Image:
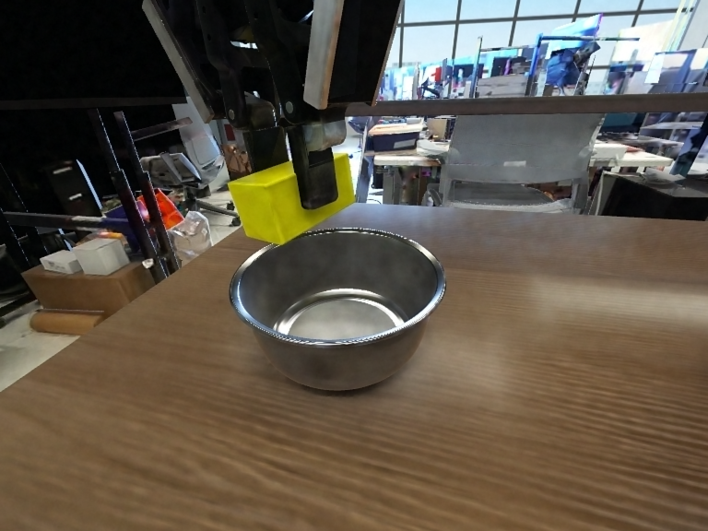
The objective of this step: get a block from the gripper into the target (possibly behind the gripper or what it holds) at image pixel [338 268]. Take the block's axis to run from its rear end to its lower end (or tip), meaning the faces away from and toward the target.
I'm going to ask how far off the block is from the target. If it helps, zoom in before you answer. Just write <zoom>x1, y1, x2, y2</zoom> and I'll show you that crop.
<zoom>110, 100, 510, 500</zoom>
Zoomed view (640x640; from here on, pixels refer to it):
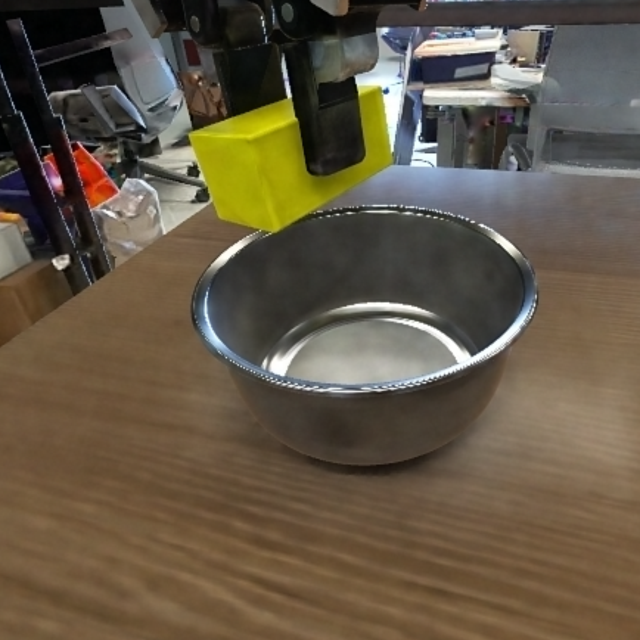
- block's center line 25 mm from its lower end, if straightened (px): [304, 118]
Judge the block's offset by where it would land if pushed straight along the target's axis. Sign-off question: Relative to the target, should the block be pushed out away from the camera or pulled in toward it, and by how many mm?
In toward the camera, 15.5 mm
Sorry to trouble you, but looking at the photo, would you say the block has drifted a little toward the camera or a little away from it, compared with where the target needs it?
away
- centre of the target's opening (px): [365, 270]
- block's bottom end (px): [312, 191]
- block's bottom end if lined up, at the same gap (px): [361, 204]
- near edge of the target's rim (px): [384, 382]
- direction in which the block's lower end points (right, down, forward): [0.14, 0.86, 0.50]
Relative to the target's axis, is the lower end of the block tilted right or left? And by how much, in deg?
right, 7 degrees
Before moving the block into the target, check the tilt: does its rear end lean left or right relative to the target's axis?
left
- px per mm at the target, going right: 2.8
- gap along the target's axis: 25.3 mm
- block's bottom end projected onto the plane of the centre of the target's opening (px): [319, 253]
